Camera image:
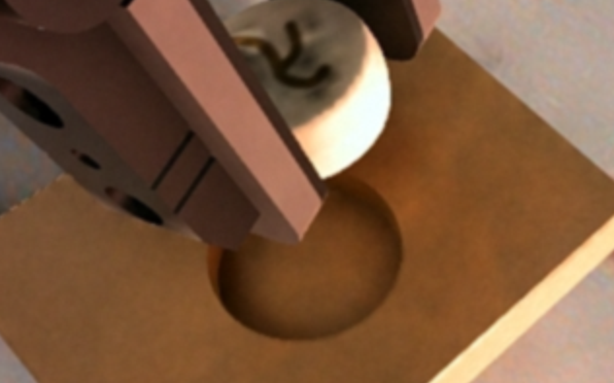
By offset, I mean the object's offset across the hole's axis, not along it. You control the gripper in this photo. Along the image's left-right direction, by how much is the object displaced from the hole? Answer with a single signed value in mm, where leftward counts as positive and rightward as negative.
-5.0 mm
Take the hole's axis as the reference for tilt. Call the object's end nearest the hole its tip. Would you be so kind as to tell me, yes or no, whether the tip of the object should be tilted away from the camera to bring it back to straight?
Yes
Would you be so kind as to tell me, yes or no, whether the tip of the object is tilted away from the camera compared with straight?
No
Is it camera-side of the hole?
No.
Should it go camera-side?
Yes.
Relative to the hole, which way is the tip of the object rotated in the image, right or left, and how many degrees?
Right, 9 degrees
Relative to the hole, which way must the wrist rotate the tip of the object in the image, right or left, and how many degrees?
Left, 9 degrees
